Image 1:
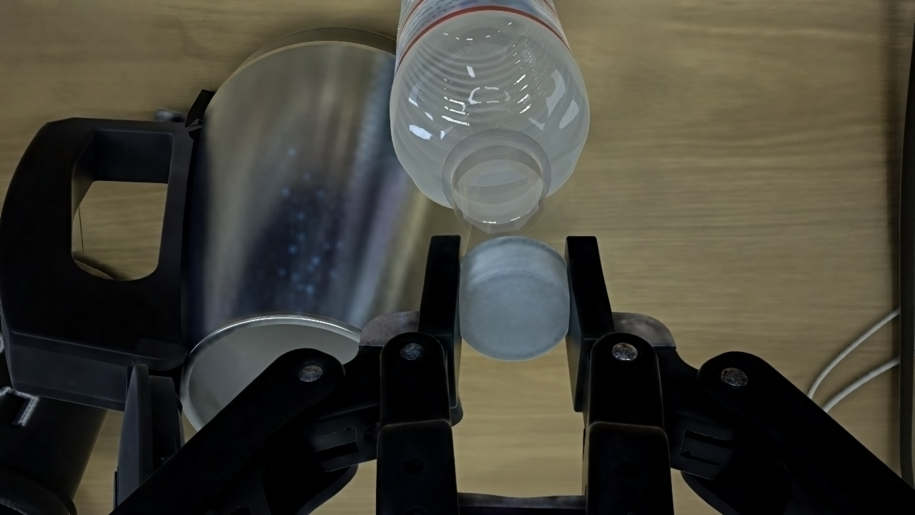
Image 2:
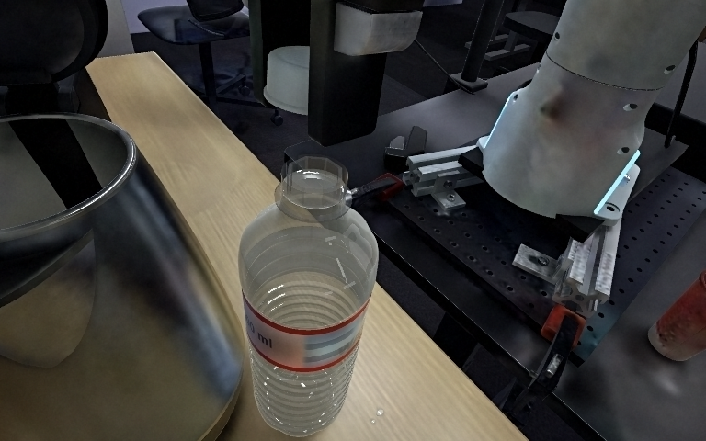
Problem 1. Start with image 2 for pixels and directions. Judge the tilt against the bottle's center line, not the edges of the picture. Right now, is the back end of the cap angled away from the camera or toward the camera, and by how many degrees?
Away from the camera, 5 degrees
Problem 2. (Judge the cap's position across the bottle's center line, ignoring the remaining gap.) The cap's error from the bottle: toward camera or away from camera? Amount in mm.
Toward camera, 3.3 mm.
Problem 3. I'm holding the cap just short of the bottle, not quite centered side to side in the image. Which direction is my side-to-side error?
Leftward.
